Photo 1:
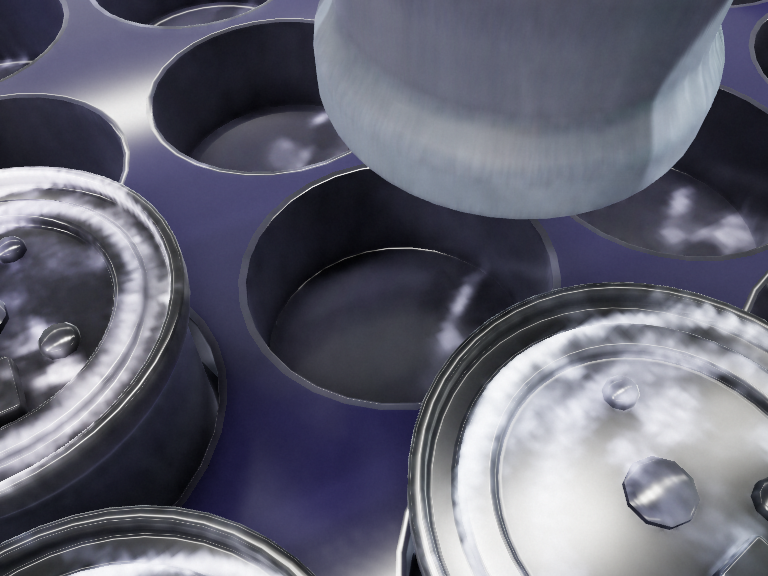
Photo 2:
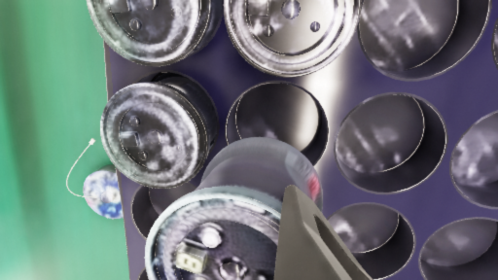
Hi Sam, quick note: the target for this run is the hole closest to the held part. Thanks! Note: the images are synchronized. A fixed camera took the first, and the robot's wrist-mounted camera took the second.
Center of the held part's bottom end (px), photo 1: [506, 73]
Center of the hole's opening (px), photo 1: [399, 268]
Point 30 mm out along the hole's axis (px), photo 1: [398, 175]
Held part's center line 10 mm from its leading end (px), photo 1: [514, 28]
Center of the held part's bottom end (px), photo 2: [262, 192]
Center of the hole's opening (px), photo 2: [276, 133]
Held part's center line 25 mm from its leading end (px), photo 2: [253, 214]
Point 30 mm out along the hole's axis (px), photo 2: [274, 149]
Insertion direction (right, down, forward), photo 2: [0.12, -0.34, 0.93]
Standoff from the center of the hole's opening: 50.0 mm
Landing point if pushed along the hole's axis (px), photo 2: [267, 159]
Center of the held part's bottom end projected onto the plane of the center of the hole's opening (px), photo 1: [482, 248]
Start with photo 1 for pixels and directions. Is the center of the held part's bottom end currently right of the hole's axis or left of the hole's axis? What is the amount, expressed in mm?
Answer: 19.6 mm right
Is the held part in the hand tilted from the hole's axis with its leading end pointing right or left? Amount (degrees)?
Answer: 1 degree left
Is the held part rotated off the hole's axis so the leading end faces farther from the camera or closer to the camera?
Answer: Farther
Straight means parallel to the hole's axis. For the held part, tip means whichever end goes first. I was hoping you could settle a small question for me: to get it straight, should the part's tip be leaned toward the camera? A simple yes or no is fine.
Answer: Yes
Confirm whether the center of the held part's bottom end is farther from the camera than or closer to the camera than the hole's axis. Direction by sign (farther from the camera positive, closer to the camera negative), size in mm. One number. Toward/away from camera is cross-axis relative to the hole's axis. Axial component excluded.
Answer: 7.9
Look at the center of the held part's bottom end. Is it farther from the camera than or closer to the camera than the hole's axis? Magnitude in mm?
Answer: 7.9 mm farther
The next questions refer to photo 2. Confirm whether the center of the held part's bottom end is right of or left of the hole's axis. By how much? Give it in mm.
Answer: 3.3 mm left
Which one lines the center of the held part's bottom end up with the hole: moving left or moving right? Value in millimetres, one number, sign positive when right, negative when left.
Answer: 3.3
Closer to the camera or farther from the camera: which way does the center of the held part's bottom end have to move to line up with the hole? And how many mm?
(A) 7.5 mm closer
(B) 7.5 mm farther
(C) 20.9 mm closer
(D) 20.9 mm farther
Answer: C
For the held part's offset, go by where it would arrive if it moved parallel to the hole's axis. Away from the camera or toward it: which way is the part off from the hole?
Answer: away
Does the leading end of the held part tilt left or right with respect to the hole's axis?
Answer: Right
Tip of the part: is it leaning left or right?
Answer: Right.
